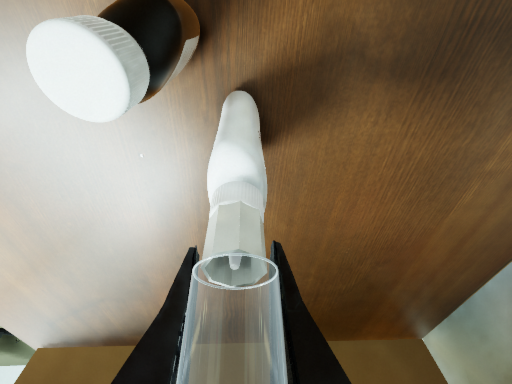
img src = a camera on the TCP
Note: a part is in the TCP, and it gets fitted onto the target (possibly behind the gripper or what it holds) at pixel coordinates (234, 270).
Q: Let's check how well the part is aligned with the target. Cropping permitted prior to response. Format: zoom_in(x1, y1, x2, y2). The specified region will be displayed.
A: zoom_in(100, 134, 350, 384)
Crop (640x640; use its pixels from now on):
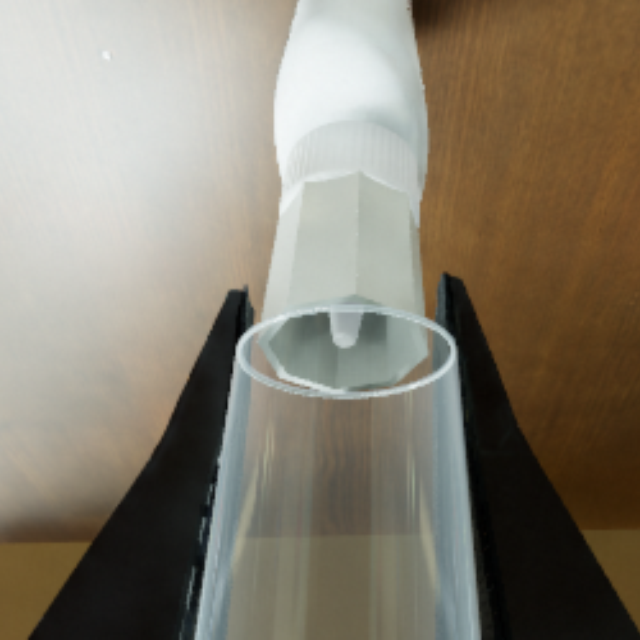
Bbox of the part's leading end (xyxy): [236, 303, 456, 394]
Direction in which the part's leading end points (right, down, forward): [-0.03, -0.75, 0.66]
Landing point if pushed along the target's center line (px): (348, 334)
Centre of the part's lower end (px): (347, 355)
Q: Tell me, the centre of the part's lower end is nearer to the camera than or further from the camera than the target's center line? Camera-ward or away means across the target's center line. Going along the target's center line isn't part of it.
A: Nearer
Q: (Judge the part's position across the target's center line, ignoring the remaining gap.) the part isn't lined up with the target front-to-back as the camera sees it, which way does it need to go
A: back, away from the camera
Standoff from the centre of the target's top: 3.5 mm
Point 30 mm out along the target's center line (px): (333, 585)
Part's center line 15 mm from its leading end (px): (344, 471)
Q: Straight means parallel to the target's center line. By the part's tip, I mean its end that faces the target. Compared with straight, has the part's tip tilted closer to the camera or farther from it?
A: Closer to the camera.
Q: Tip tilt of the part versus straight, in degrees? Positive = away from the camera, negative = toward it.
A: -10°
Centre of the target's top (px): (344, 348)
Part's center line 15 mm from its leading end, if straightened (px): (343, 463)
